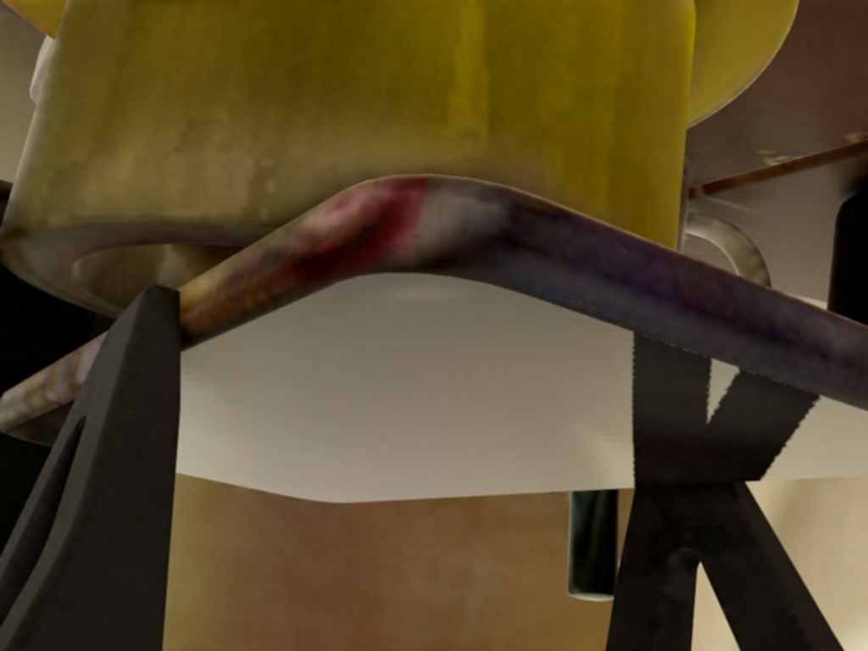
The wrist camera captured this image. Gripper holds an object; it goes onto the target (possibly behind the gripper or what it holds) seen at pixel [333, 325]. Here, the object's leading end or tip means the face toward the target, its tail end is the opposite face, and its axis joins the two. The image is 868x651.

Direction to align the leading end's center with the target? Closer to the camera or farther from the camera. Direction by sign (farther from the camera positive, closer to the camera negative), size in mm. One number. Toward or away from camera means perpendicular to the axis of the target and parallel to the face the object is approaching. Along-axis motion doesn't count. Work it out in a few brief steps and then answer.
Leading end at (361, 393), target at (333, 325)
Gap along the axis ≈ 8.3 mm
Pushed straight on, it lands at (371, 339)
Its miss has a component of 6.9 px farther from the camera
Scale that way ≈ 1.21 px/mm
Offset = 6.9 / 1.21 = 5.7 mm
So: -5.7
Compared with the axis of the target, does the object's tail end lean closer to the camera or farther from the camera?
closer
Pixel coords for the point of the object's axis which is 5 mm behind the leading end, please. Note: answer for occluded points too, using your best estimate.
(356, 425)
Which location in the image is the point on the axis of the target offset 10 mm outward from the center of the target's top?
(321, 393)
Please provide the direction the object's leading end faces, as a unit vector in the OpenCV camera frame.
[0.14, -0.95, 0.29]
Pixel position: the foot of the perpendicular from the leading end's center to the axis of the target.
(323, 381)
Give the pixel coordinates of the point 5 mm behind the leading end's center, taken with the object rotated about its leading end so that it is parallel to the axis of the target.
(356, 426)
